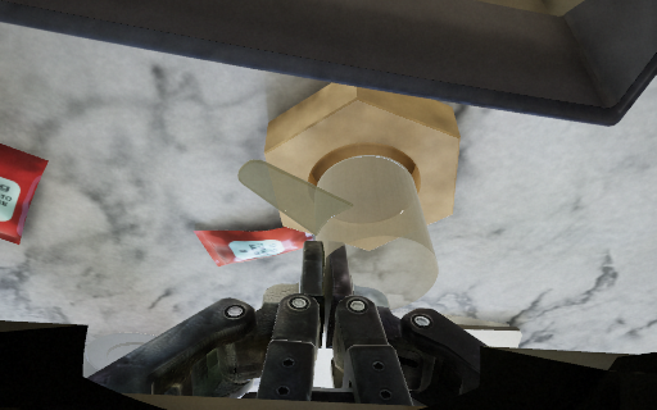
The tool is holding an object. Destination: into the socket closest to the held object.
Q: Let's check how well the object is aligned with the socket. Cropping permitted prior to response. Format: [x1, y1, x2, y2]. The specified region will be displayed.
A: [290, 130, 500, 340]
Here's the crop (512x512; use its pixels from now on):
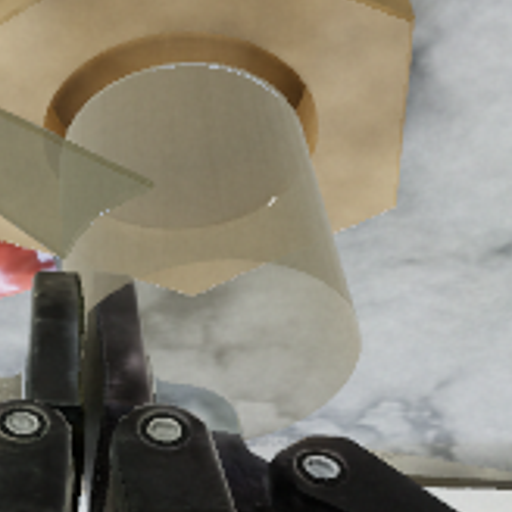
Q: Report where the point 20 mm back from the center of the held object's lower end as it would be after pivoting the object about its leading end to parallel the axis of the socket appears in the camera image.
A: (186, 234)
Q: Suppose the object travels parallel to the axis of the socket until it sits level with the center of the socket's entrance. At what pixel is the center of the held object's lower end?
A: (180, 138)
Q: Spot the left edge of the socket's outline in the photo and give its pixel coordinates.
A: (43, 147)
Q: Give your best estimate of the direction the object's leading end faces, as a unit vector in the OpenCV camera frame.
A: [-0.05, -0.69, 0.72]
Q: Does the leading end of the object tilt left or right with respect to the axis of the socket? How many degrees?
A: 3° left
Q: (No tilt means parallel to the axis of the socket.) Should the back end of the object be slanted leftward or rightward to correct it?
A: It should be slanted leftward.
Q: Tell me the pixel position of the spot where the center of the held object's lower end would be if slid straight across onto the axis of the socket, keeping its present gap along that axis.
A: (180, 151)
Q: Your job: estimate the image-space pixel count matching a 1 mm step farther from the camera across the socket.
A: 3.9
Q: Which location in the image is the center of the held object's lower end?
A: (181, 151)
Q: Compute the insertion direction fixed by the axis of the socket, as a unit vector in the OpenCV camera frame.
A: [0.00, -0.72, 0.69]
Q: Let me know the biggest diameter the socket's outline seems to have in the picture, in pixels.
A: 275
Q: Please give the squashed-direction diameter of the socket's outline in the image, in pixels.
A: 197
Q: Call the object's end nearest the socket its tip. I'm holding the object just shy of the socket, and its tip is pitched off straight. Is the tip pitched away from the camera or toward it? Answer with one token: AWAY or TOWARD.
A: AWAY
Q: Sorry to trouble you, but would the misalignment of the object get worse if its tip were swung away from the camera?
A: Yes
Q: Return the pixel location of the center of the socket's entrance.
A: (180, 138)
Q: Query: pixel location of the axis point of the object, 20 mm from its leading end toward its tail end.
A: (192, 231)
